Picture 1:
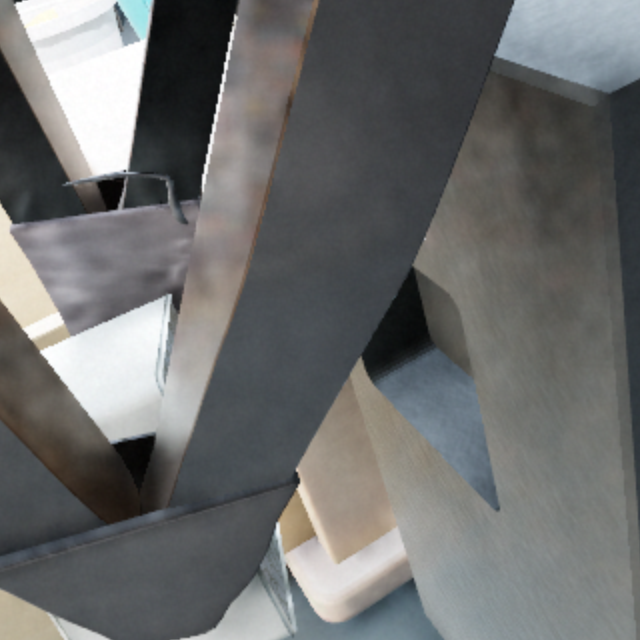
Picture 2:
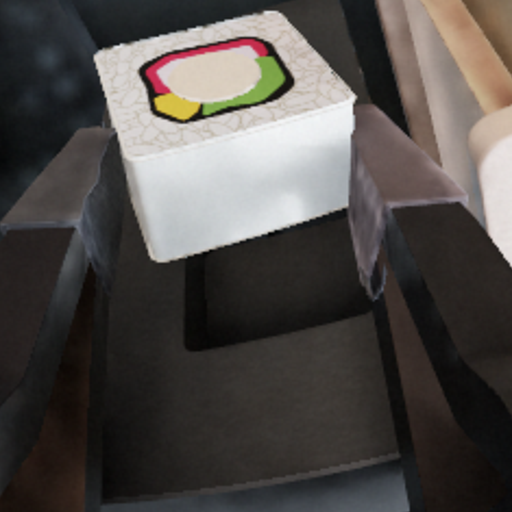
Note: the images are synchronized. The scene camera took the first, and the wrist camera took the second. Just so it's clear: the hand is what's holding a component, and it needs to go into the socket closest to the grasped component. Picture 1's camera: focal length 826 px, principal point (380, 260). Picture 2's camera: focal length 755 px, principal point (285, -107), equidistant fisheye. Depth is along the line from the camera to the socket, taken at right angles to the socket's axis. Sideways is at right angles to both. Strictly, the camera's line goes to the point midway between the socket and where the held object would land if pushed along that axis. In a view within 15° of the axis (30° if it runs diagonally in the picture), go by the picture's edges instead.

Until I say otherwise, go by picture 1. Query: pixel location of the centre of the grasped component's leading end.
(228, 445)
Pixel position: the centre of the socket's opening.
(403, 347)
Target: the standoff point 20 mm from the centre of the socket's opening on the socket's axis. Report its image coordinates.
(278, 417)
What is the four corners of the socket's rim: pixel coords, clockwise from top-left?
(310, 189), (457, 299), (502, 519), (367, 378)
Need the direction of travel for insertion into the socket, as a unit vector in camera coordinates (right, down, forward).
[0.84, -0.43, 0.32]
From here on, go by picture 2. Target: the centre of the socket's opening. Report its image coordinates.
(271, 261)
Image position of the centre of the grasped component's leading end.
(228, 174)
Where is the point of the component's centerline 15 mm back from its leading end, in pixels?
(218, 108)
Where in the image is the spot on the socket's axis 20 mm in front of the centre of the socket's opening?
(240, 200)
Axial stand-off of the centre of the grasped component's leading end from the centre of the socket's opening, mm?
27.4 mm
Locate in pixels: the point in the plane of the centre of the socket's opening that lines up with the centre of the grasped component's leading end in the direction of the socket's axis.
(271, 261)
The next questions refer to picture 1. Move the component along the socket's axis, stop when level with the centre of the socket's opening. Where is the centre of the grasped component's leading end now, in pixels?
(402, 347)
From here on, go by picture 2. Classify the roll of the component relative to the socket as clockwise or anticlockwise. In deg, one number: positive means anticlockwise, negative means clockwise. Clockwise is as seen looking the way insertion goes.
17.0
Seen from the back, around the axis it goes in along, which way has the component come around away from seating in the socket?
Counterclockwise
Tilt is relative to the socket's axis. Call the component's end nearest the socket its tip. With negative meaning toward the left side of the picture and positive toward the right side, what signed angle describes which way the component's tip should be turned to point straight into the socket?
+12.9°
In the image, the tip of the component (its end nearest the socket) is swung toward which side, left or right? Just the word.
left
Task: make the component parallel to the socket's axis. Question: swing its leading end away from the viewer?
yes
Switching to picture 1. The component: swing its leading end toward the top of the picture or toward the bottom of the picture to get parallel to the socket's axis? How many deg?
4.1° up
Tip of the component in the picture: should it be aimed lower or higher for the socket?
higher
